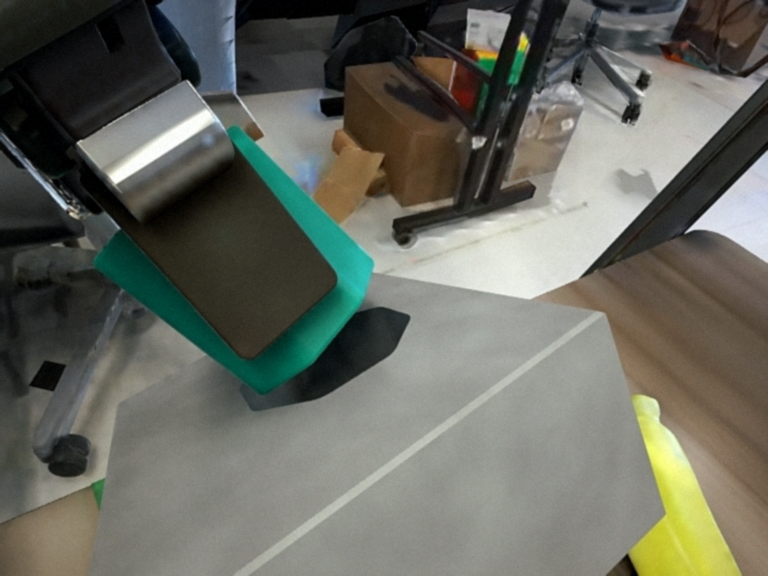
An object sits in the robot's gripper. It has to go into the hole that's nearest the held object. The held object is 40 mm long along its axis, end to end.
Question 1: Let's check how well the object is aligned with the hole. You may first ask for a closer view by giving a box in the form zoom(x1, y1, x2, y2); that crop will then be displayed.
zoom(190, 190, 500, 500)
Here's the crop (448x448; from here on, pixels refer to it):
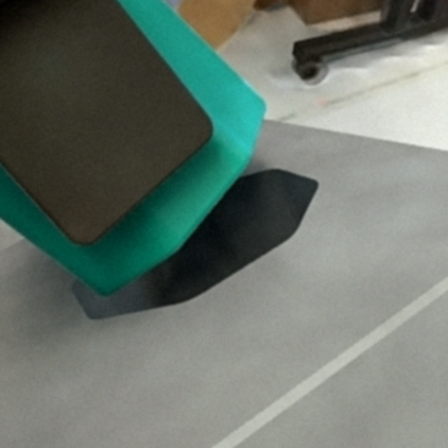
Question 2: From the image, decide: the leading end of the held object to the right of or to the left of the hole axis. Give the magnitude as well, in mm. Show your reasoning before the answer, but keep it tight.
Leading end at x=176, y=192, hole at x=194, y=234
Gap along the axis ≈ 7.4 mm
Pushed straight in, it lands at x=196, y=232
Its miss has a component of 3.3 px to the right
Scale that way ≈ 6.44 px/mm
Offset = 3.3 / 6.44 = 0.5 mm
Final answer: right, 0.5 mm
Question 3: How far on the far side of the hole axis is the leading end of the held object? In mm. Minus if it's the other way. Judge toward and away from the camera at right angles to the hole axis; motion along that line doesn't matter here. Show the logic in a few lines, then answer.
Leading end at x=176, y=192, hole at x=194, y=234
Gap along the axis ≈ 7.4 mm
Pushed straight in, it lands at x=196, y=232
Its miss has a component of 0.7 px further from the camera
Scale that way ≈ 2.2 px/mm
Offset = 0.7 / 2.2 = 0.3 mm
Final answer: 0.3
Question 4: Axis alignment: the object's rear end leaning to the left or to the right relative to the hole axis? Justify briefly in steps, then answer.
Leading end at x=176, y=192
10 mm back along its center line: x=127, y=150
If it were straight, that would be at x=148, y=135
The difference has a component of 24.9 px to the left
At about 6.75 px/mm, that's 24.9 / 6.75 = 3.7 mm
Its rear end leans asin(3.7 / 10) = 22° that way, so its leading end points to the right
Final answer: left
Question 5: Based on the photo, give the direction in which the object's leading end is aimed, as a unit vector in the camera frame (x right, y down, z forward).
[0.68, 0.65, 0.33]
